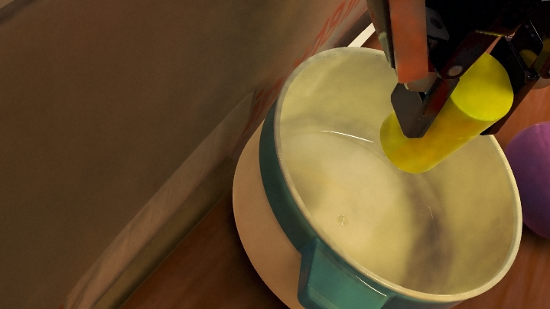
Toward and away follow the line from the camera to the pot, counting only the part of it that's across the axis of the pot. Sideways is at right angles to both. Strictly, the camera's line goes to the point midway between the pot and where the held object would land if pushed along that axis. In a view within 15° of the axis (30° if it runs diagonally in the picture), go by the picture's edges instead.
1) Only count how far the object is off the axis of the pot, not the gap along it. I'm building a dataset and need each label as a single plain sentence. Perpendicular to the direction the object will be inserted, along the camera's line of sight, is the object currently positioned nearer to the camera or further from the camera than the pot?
It is positioned further from the camera.
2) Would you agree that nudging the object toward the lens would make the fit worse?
No
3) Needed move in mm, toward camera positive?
5.4 mm
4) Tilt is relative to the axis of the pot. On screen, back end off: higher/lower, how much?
Lower, 3°
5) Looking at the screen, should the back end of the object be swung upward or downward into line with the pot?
upward
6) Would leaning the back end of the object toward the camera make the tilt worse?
Yes
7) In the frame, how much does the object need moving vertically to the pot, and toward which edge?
4.6 mm, toward the bottom edge
